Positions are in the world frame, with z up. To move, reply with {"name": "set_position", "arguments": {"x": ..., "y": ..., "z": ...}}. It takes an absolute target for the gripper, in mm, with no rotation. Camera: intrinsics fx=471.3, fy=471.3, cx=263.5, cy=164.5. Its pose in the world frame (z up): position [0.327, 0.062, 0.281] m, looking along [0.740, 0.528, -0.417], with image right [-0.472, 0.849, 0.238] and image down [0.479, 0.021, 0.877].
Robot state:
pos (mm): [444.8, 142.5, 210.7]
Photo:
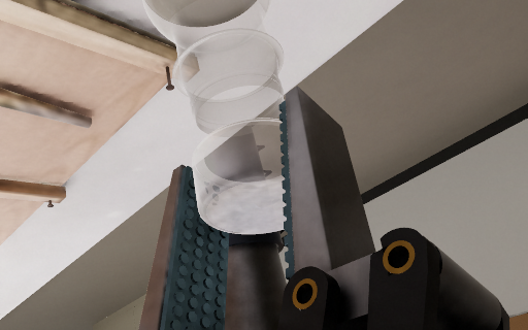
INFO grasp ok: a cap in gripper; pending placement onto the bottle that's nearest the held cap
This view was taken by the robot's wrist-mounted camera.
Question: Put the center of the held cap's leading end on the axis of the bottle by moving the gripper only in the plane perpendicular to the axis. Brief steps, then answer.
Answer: Now at [444.8, 142.5, 210.7]
Move by [0.8, -0.6, 0.0]
x: 444.8 + 0.8 = 445.6
y: 142.5 - 0.6 = 141.9
z: 210.7 + 0.0 = 210.7
=> {"name": "set_position", "arguments": {"x": 445.6, "y": 141.9, "z": 210.7}}
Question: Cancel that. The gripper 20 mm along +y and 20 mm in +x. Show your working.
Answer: Now at [444.8, 142.5, 210.7]
Move by [20.0, 20.0, 0.0]
x: 444.8 + 20.0 = 464.8
y: 142.5 + 20.0 = 162.5
z: 210.7 + 0.0 = 210.7
=> {"name": "set_position", "arguments": {"x": 464.8, "y": 162.5, "z": 210.7}}
